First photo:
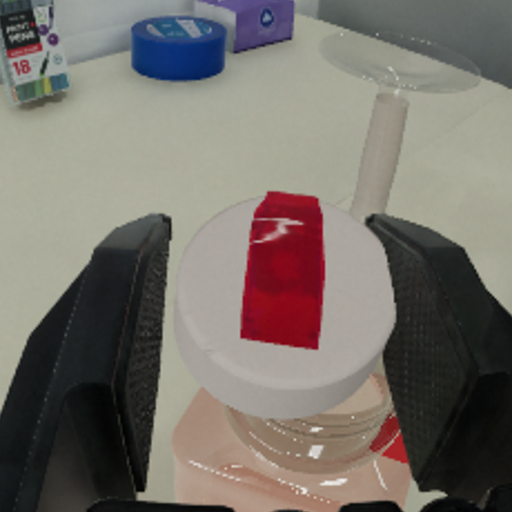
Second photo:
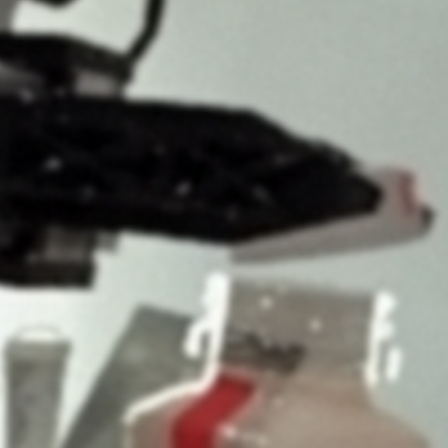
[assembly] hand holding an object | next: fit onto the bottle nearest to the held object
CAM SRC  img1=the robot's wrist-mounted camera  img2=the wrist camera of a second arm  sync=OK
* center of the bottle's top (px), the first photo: (328, 346)
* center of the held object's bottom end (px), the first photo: (281, 317)
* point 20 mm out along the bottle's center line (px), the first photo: (348, 272)
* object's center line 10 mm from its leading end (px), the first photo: (287, 292)
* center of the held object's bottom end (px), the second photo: (327, 249)
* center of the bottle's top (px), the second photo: (303, 284)
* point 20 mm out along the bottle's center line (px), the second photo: (317, 190)
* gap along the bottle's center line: 8 mm
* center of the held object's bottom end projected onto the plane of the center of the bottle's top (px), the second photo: (322, 284)
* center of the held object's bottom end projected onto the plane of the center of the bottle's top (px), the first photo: (276, 343)

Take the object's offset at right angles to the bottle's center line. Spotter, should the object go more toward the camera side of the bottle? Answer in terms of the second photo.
Yes

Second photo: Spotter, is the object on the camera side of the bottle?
No

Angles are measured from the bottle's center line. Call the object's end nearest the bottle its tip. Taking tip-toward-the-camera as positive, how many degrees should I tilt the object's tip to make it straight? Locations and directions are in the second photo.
-7 degrees

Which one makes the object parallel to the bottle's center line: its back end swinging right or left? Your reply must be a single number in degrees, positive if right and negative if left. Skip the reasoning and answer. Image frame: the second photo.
+16

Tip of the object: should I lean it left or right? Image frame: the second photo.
Left.
